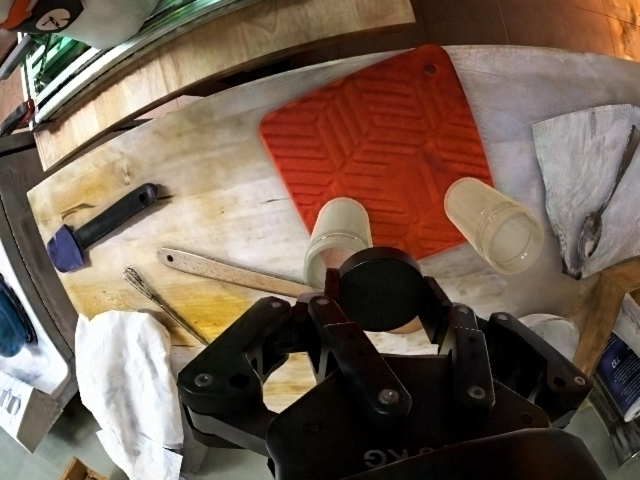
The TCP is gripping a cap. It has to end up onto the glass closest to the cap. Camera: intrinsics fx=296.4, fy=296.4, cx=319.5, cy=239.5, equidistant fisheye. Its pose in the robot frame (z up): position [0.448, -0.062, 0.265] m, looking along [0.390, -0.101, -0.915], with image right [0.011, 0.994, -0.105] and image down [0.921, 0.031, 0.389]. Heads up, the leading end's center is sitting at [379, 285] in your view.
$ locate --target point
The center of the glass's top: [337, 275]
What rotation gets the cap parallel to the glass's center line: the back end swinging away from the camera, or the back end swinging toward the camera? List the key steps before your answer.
Leading end at [379, 285]
10 mm back along its center line: [380, 296]
If it were straight, that would be at [380, 295]
The difference has a component of 1.3 px away from the camera
At about 1.55 px/mm, that's 1.3 / 1.55 = 0.8 mm
Its back end leans asin(0.8 / 10) = 5° that way, so its leading end points toward the camera
So: toward

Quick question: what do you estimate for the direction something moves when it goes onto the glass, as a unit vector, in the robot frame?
[0.00, 0.00, -1.00]

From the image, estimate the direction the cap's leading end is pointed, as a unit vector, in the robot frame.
[-0.08, -0.02, -1.00]

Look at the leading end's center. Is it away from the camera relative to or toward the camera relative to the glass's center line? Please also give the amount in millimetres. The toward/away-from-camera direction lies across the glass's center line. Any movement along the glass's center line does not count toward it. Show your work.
Leading end at [379, 285], glass at [337, 275]
Gap along the axis ≈ 17.9 mm
Pushed straight on, it lands at [377, 270]
Its miss has a component of 4.7 px toward the camera
Scale that way ≈ 1.41 px/mm
Offset = 4.7 / 1.41 = 3.3 mm
So: toward, 3.3 mm

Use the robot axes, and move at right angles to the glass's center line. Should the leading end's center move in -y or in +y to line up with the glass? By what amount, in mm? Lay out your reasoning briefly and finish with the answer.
Move right ≈ -24.4 mm, along [-0.06, 1.00, 0.00]
Move away from the camera ≈ 3.4 mm, along [1.00, 0.06, 0.00]
y: -24.4 × 1.0 + 3.4 × 0.06 = -24.2 mm
So: -y, 24.2 mm

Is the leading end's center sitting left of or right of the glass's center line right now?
right

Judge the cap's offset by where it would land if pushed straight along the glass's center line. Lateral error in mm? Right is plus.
24.4 mm

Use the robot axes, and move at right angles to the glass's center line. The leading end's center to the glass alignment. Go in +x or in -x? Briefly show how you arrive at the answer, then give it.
Move right ≈ -24.4 mm, along [-0.06, 1.00, 0.00]
Move away from the camera ≈ 3.4 mm, along [1.00, 0.06, 0.00]
x: -24.4 × -0.06 + 3.4 × 1.0 = 4.9 mm
So: +x

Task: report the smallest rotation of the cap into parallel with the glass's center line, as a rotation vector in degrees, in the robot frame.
[1, -5, 0]

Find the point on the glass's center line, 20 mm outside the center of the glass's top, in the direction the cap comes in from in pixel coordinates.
[336, 293]

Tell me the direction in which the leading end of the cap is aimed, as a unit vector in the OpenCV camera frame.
[0.09, -0.46, 0.88]

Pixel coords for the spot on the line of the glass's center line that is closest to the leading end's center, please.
[336, 291]
